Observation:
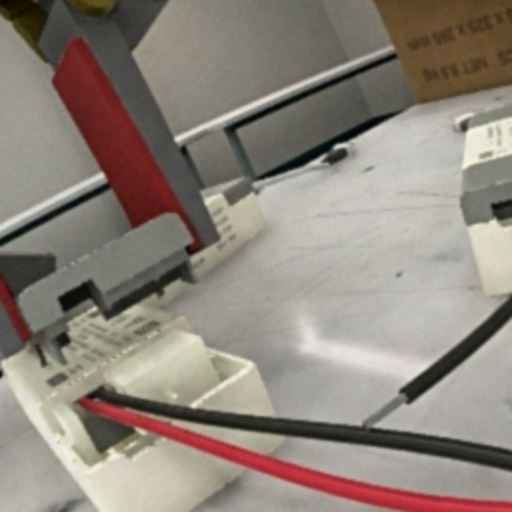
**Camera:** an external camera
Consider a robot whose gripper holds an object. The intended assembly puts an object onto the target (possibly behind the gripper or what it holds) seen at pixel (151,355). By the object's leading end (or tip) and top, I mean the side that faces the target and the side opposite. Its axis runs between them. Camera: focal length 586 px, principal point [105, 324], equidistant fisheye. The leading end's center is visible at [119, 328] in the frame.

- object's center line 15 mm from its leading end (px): [86, 269]
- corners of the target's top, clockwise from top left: [101, 374], [176, 328], [202, 335], [121, 386]
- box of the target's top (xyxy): [101, 328, 202, 386]
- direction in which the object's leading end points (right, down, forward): [0.49, 0.87, 0.07]
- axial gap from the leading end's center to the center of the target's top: 6 mm
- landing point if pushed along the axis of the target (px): [131, 351]
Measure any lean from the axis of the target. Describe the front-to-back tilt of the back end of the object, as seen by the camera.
Leaning away from the camera
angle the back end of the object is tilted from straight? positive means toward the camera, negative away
-10°
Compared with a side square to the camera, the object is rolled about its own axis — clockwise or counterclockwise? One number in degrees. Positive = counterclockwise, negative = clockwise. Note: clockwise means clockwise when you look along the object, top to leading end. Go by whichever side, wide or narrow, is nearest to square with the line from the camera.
18
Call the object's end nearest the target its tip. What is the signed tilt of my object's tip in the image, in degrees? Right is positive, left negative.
3°
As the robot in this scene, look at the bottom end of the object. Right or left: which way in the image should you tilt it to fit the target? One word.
left
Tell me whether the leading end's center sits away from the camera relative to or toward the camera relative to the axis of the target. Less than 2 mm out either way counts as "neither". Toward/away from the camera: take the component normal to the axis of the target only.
away
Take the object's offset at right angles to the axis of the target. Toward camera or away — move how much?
8 mm toward the camera.
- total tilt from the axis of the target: 10 degrees
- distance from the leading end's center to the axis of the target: 9 mm
